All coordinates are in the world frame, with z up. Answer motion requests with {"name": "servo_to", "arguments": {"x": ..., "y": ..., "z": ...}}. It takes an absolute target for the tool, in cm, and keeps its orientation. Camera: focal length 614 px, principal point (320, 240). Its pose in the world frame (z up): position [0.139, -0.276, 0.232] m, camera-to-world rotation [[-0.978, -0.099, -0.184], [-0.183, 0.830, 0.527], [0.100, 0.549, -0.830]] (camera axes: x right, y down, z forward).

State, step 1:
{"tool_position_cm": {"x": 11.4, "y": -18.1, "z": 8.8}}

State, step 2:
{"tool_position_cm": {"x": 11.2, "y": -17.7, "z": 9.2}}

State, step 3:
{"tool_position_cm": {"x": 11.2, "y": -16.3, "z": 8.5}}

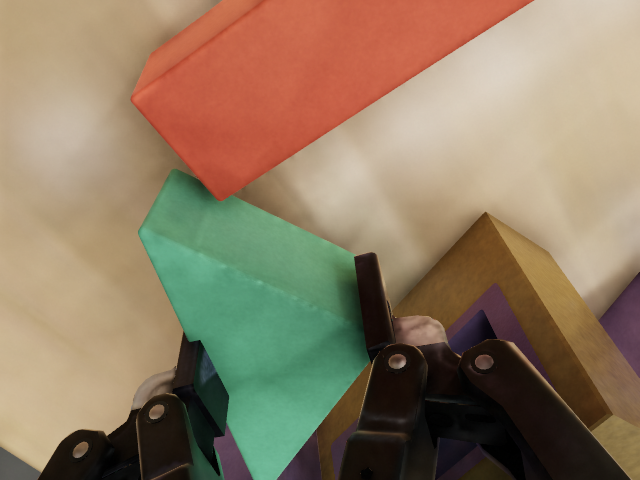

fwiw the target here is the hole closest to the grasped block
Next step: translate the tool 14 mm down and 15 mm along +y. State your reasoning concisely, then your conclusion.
Now at {"x": 11.2, "y": -16.3, "z": 8.5}
Move by {"x": 0.0, "y": 1.5, "z": -1.4}
x: 11.2 + 0.0 = 11.2
y: -16.3 + 1.5 = -14.8
z: 8.5 - 1.4 = 7.1
Answer: {"name": "servo_to", "arguments": {"x": 11.2, "y": -14.8, "z": 7.1}}
